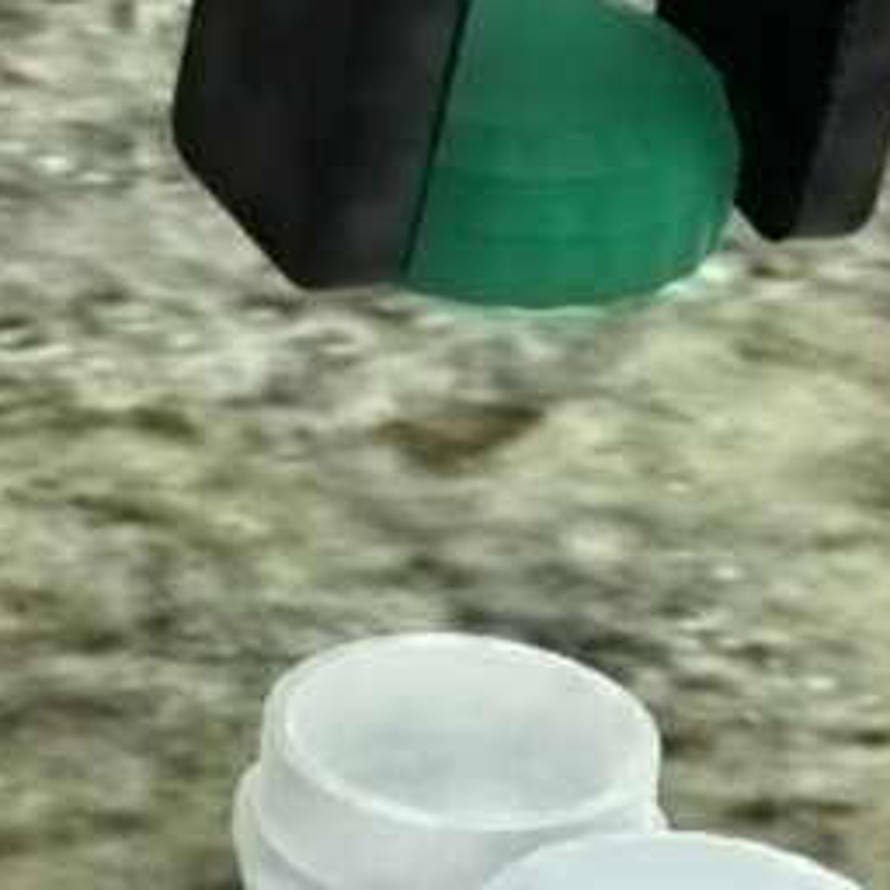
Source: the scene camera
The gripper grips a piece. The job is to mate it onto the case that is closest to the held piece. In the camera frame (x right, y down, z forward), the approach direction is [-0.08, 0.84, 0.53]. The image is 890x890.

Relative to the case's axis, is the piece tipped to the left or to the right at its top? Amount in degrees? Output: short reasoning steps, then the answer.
Lower end at (487, 191)
10 mm back along its center line: (507, 55)
If it were straight, that would be at (502, 52)
The difference has a component of 5.2 px to the right
At about 15.42 px/mm, that's 5.2 / 15.42 = 0.3 mm
Its top leans asin(0.3 / 10) = 2° that way, so its lower end points to the left
Answer: right, 2°
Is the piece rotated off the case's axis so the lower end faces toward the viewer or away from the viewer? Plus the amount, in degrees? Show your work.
If it were straight, the piece would be seen about 65° from end-on
It's seen about 62° from end-on
Its top leans 65 - 62 = 3° toward the viewer, so its lower end points away from the viewer
Answer: away, 3°
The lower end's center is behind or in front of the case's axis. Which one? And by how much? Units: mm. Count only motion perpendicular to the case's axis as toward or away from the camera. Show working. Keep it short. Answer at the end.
Lower end at (487, 191), case at (463, 727)
Gap along the axis ≈ 37.7 mm
Pushed straight on, it lands at (433, 695)
Its miss has a component of 28.5 px away from the viewer
Scale that way ≈ 7.11 px/mm
Offset = 28.5 / 7.11 = 4.0 mm
Answer: behind, 4.0 mm
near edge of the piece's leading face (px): (474, 308)
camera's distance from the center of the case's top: 55.6 cm
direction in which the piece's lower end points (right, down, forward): [-0.11, 0.81, 0.57]
